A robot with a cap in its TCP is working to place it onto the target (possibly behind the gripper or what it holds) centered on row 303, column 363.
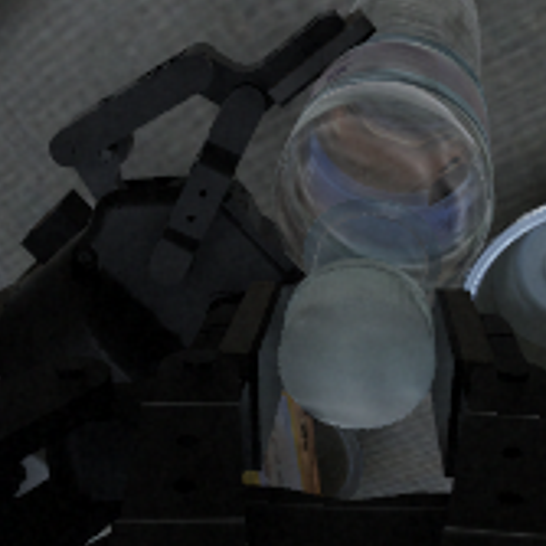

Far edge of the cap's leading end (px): (348, 388)
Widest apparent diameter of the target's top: 120 px
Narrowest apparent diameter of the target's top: 94 px
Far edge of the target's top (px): (355, 348)

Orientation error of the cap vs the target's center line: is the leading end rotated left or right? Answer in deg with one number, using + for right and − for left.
-3
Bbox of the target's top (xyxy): [304, 253, 423, 349]
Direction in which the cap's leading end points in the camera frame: [0.02, -0.30, 0.95]
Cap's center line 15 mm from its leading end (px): (355, 364)
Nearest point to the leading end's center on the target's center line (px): (361, 318)
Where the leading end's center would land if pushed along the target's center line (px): (361, 311)
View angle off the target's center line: 37°

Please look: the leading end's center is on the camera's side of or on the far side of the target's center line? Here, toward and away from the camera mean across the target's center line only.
Far side

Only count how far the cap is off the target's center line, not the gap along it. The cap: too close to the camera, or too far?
Too far
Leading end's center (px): (358, 326)

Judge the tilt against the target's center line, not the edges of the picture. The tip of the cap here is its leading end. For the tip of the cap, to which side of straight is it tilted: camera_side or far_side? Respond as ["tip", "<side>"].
["tip", "far_side"]

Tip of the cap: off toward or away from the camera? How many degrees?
Away, 10°
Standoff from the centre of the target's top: 5.2 mm
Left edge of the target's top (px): (304, 292)
